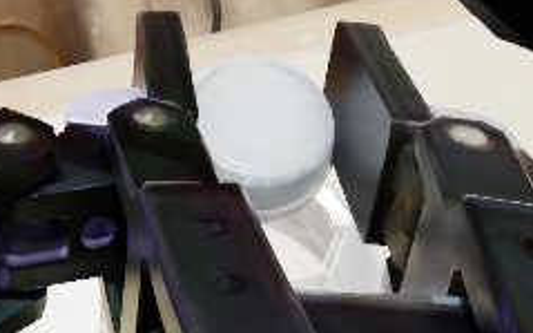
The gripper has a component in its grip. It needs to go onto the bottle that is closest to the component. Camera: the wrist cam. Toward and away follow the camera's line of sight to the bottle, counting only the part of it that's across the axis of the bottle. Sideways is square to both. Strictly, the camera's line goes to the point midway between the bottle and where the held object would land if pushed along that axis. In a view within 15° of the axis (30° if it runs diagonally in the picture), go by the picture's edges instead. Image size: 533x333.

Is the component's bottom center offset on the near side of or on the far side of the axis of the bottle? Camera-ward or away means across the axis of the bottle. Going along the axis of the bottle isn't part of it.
Far side

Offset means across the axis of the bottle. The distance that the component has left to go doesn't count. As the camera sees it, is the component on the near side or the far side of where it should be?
the far side

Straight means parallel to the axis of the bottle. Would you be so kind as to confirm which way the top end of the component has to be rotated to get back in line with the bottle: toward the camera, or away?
Toward

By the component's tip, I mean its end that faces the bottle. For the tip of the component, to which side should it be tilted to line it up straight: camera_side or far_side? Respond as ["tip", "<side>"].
["tip", "far_side"]

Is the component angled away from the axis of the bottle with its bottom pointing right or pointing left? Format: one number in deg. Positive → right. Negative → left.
-1
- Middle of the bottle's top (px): (275, 224)
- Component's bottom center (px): (245, 148)
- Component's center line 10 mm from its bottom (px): (255, 119)
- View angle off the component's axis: 32°
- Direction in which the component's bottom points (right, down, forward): [-0.01, 0.56, 0.83]
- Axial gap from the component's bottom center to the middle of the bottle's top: 4 mm
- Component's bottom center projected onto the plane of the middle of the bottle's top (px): (242, 157)
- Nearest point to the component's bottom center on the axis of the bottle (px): (279, 216)
